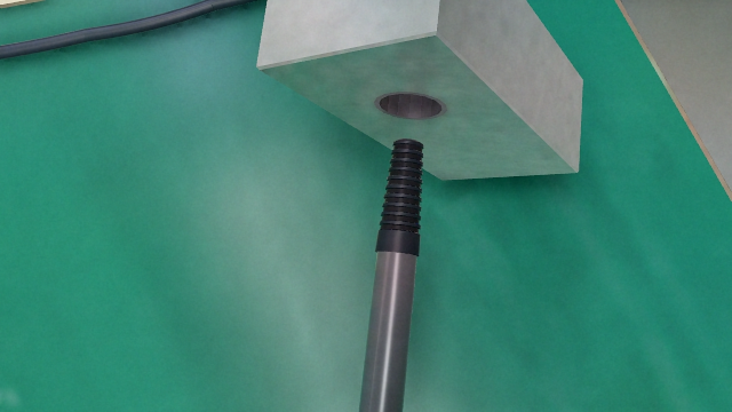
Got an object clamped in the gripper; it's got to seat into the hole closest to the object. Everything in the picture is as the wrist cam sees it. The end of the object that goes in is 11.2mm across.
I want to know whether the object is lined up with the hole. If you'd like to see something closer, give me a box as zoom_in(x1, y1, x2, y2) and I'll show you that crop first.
zoom_in(300, 60, 500, 260)
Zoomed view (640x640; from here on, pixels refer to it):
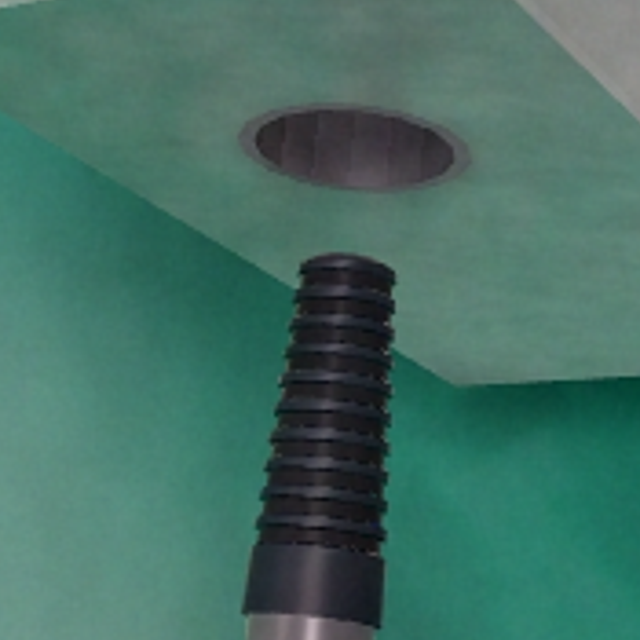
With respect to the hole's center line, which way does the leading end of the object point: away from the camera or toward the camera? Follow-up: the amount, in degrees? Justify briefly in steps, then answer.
If it were straight, the object would be seen about 71° from end-on
It's seen about 76° from end-on
Its back end leans 76 - 71 = 5° away from the camera, so its leading end points toward the camera
Answer: Toward, 5°
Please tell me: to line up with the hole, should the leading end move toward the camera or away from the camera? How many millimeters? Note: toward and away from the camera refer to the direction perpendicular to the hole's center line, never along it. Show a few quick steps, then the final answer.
Leading end at (348, 261), hole at (354, 150)
Gap along the axis ≈ 9.3 mm
Pushed straight in, it lands at (359, 159)
Its miss has a component of 8.5 px away from the camera
Scale that way ≈ 4.3 px/mm
Offset = 8.5 / 4.3 = 2.0 mm
Answer: Toward, 2.0 mm
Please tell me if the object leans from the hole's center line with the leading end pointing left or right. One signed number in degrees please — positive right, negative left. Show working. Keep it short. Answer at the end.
Leading end at (348, 261)
20 mm back along its center line: (324, 491)
If it were straight, that would be at (324, 488)
The difference has a component of 0.9 px right
At about 11.93 px/mm, that's 0.9 / 11.93 = 0.1 mm
Its back end leans asin(0.1 / 20) = 0° that way
Answer: 0
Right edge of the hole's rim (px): (455, 160)
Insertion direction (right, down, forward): [0.12, -0.97, 0.22]
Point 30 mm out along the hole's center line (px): (317, 490)
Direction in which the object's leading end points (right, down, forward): [0.11, -0.98, 0.14]
